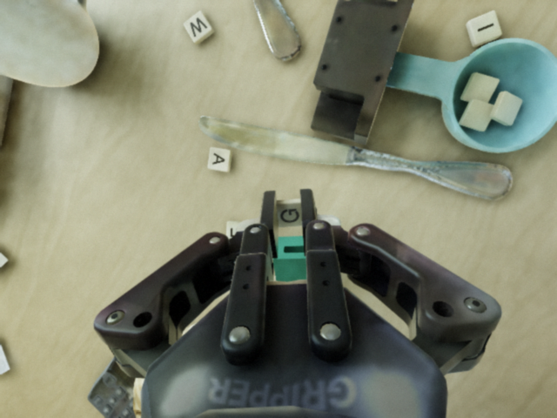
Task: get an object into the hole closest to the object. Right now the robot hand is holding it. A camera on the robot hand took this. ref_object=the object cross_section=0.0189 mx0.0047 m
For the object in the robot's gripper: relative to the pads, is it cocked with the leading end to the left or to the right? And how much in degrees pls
1 deg right
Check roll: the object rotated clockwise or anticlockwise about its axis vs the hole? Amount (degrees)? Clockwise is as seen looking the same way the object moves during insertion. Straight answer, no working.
4 deg anticlockwise
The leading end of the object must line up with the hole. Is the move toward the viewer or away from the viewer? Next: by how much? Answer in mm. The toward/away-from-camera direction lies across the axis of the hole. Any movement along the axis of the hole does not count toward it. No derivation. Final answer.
6.2 mm away
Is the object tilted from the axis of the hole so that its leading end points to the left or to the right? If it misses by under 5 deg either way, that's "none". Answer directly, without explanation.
none
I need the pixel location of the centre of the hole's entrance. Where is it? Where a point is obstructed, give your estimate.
(298, 249)
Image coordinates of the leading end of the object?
(291, 225)
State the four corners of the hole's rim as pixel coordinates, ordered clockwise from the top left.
(284, 246), (313, 245), (313, 252), (283, 252)
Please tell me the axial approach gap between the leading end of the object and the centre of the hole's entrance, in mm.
26.3
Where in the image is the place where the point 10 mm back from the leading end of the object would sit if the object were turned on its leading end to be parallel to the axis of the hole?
(289, 212)
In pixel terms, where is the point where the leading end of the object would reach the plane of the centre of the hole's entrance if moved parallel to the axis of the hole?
(294, 255)
